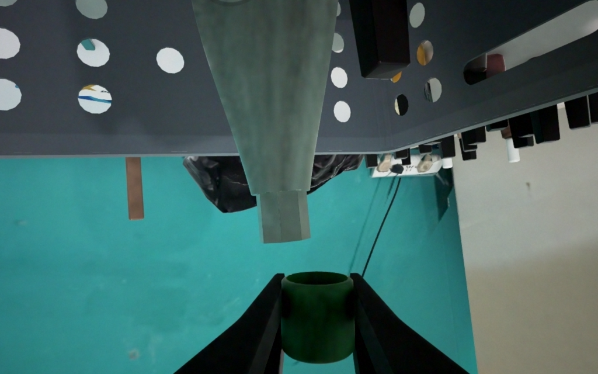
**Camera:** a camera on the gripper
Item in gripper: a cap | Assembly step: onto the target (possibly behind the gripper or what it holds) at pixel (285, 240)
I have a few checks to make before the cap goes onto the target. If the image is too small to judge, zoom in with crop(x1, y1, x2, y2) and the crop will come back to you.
crop(220, 184, 410, 374)
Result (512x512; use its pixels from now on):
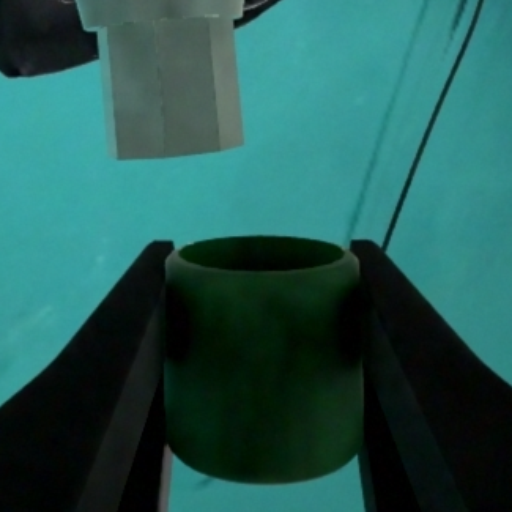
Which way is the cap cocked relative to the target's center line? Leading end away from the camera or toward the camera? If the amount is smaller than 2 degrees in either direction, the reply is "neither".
neither
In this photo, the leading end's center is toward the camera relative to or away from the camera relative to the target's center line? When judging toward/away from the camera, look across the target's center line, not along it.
toward
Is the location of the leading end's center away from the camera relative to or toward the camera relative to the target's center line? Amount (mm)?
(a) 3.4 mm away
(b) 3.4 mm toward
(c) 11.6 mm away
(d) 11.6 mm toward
d
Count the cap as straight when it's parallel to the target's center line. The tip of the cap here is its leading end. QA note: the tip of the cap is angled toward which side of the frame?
Right
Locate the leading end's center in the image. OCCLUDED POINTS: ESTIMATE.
(261, 251)
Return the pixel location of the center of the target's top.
(175, 151)
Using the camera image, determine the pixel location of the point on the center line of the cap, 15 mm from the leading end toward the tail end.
(263, 382)
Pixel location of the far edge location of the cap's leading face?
(255, 232)
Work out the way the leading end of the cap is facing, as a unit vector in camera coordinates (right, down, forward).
[-0.01, -1.00, 0.06]
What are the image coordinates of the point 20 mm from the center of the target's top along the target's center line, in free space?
(189, 306)
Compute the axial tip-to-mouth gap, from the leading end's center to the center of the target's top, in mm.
11.5 mm
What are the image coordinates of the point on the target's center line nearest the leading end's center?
(183, 240)
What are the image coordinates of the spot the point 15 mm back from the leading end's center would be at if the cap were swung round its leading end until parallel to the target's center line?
(273, 382)
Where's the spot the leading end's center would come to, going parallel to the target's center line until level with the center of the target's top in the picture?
(251, 152)
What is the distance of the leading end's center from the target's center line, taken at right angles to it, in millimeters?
15.0 mm
